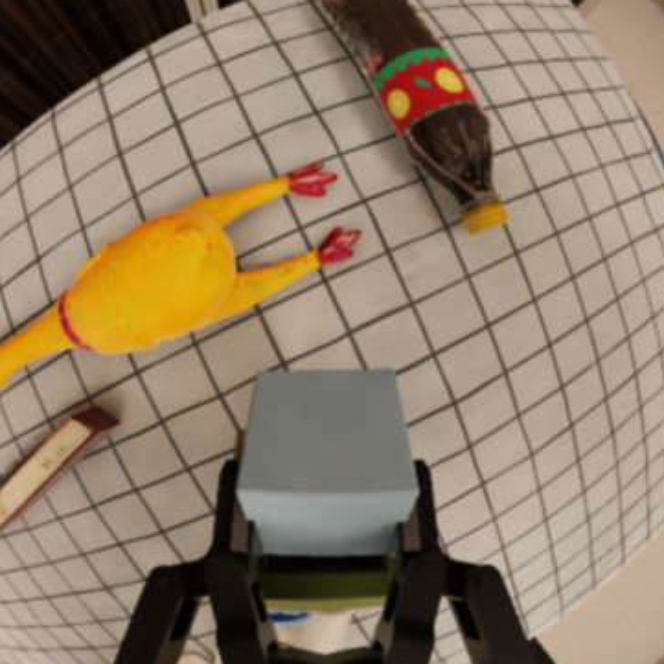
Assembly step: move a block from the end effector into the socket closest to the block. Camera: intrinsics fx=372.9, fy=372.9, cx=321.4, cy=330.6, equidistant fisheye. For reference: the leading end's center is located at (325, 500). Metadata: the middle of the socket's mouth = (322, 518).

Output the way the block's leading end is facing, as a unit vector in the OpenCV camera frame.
[0.00, 0.80, 0.60]
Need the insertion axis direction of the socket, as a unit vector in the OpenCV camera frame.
[-0.08, 0.81, 0.59]
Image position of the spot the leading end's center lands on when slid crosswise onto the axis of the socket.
(327, 493)
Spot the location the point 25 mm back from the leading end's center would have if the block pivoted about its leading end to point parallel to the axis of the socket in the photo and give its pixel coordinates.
(331, 467)
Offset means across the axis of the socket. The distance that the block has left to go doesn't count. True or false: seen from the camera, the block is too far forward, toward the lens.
True
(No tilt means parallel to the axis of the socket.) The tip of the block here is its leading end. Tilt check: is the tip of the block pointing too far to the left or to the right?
right
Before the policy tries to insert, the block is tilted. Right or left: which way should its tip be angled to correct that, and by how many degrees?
Left, 4 degrees
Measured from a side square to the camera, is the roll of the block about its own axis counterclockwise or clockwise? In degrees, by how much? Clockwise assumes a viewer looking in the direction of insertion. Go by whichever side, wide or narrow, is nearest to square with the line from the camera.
1° counterclockwise
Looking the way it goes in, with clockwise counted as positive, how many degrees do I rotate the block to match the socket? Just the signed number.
-2
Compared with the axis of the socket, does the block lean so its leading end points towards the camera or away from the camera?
Away
